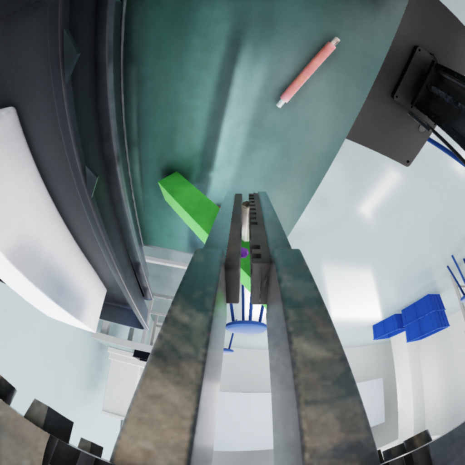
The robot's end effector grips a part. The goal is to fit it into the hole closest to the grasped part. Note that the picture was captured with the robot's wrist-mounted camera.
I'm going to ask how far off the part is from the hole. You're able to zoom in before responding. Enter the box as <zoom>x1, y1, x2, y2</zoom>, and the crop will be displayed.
<zoom>180, 190, 280, 290</zoom>
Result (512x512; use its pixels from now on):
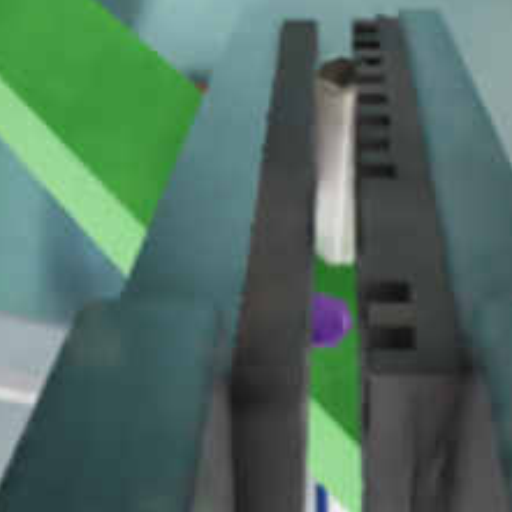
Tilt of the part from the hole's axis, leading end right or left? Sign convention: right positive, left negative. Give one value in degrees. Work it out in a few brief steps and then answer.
Leading end at (339, 247)
20 mm back along its center line: (341, 82)
If it were straight, that would be at (323, 80)
The difference has a component of 17.4 px right
At about 13.64 px/mm, that's 17.4 / 13.64 = 1.3 mm
Its back end leans asin(1.3 / 20) = 4° that way, so its leading end points left
Final answer: -4
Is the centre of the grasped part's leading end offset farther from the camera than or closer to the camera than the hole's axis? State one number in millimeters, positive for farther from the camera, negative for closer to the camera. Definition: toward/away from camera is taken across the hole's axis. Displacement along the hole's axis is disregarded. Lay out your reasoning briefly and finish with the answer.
Leading end at (339, 247), hole at (319, 321)
Gap along the axis ≈ 5.9 mm
Pushed straight in, it lands at (342, 286)
Its miss has a component of 31.7 px farther from the camera
Scale that way ≈ 9.14 px/mm
Offset = 31.7 / 9.14 = 3.5 mm
Final answer: 3.5
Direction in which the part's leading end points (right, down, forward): [0.04, 0.62, 0.78]
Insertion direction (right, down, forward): [0.10, 0.63, 0.77]
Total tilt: 4°
